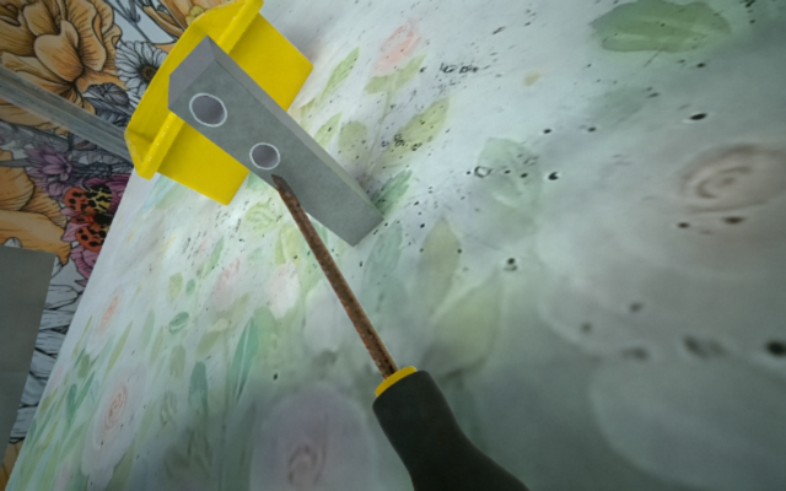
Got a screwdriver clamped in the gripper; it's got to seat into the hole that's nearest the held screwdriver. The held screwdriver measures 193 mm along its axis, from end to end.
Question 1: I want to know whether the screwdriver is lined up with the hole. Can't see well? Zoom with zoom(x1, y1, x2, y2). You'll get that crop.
zoom(180, 110, 310, 240)
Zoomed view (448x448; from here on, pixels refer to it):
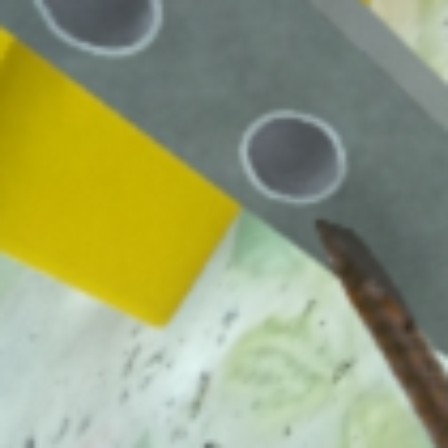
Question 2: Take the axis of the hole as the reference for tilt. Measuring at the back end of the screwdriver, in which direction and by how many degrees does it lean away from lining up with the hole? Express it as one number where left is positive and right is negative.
-5°
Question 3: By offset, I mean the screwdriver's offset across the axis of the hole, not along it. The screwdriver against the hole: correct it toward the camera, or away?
toward the camera
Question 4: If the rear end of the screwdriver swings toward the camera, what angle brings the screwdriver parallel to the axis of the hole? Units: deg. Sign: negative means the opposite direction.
11
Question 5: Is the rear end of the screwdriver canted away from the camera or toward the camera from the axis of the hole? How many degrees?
Away, 11°
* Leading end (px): (334, 226)
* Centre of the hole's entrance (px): (294, 158)
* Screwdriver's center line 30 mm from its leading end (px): (427, 386)
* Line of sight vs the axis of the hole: 26°
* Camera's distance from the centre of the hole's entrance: 16.0 cm
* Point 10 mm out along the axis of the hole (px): (309, 196)
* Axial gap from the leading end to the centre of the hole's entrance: 3.6 mm
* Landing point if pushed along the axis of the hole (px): (328, 213)
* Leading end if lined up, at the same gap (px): (299, 171)
